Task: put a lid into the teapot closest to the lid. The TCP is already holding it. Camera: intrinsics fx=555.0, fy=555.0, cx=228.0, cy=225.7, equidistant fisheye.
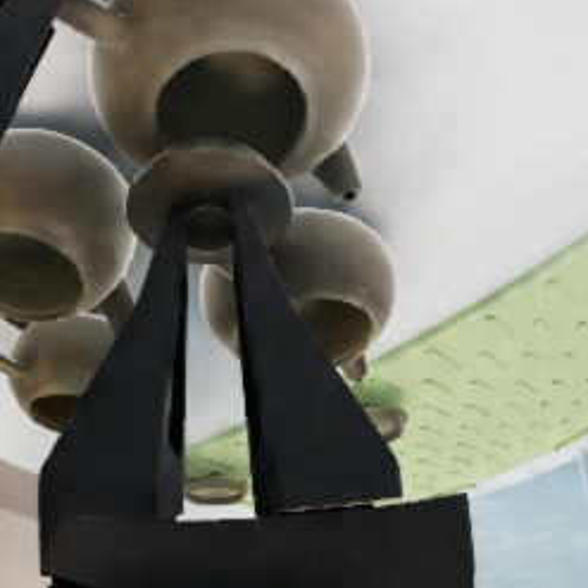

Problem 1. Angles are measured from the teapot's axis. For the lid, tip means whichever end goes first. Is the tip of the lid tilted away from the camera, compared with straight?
No
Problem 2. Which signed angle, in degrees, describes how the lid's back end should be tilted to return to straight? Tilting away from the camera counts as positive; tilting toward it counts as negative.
-5°
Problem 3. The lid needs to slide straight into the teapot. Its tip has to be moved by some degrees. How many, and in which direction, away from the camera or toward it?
5 degrees, away from the camera.
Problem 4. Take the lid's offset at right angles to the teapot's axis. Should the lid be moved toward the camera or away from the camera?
toward the camera
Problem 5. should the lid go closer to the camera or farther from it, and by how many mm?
closer to the camera, 19.7 mm
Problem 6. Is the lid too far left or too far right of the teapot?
left
